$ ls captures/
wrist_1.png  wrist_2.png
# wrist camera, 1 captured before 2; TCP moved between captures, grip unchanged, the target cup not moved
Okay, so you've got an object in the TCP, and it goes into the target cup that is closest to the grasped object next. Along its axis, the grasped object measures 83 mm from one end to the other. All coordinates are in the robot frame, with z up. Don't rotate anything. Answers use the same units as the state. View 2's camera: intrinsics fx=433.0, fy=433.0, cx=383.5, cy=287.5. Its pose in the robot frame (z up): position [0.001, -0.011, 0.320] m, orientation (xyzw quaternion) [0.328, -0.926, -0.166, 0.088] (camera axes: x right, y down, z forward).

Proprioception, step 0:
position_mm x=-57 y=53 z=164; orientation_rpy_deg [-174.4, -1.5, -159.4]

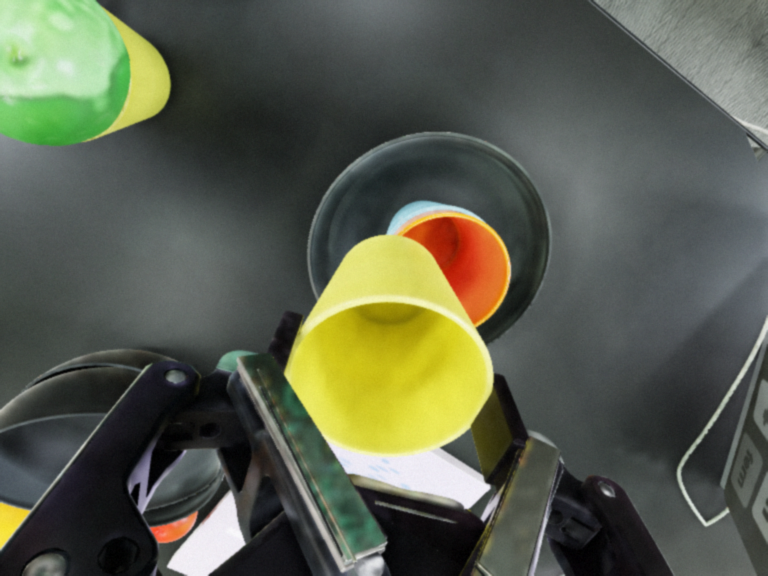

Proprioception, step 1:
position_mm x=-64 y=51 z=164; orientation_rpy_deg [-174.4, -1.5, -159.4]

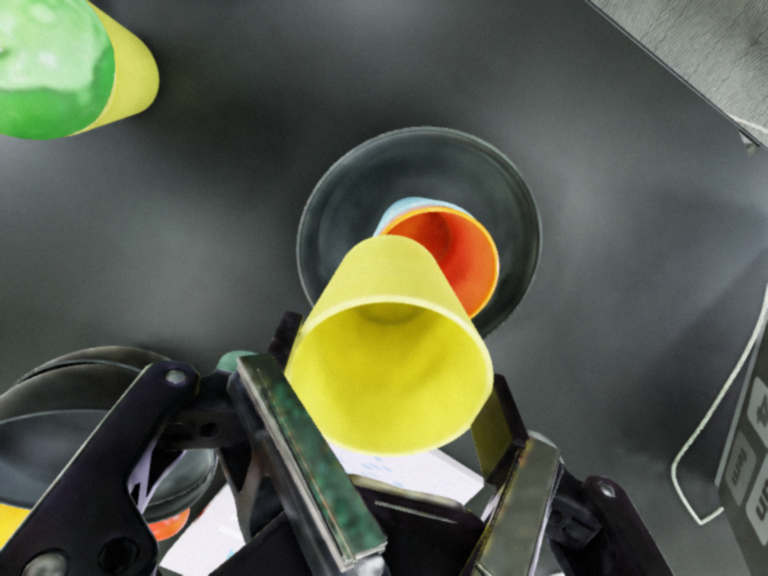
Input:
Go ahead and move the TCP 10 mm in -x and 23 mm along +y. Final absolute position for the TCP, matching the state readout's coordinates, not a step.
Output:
x=-74 y=74 z=164
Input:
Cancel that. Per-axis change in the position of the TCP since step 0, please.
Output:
x=-7 y=-2 z=0
